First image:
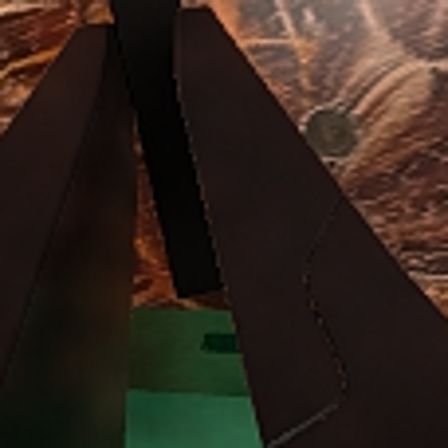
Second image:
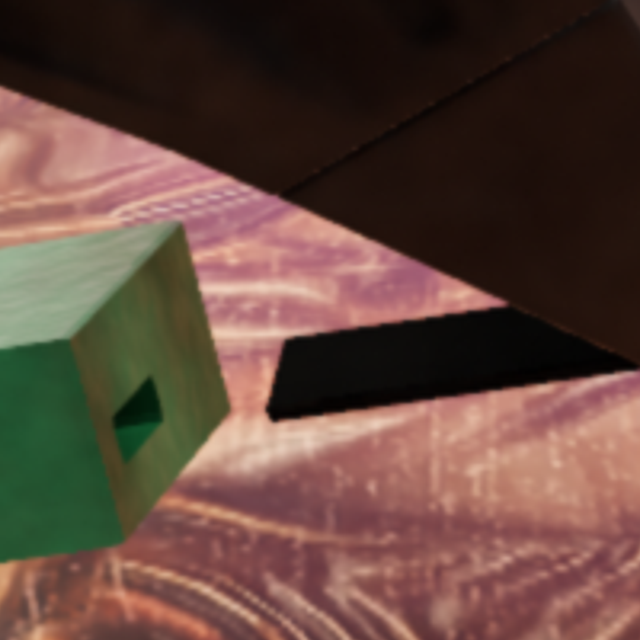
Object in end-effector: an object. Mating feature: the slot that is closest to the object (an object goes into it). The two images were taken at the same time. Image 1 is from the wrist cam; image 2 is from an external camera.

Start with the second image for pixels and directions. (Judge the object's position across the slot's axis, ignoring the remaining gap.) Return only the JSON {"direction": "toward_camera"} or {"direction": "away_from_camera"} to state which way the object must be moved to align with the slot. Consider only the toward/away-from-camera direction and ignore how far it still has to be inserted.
{"direction": "toward_camera"}
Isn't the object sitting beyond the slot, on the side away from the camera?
Yes
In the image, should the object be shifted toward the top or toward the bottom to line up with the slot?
Toward the bottom
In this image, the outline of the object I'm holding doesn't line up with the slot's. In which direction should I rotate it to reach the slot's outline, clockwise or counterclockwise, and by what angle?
Clockwise, 21.0°.
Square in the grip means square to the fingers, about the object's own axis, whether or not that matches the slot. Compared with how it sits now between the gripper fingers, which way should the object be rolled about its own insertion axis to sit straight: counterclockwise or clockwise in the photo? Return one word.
clockwise
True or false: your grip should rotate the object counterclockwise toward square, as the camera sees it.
False
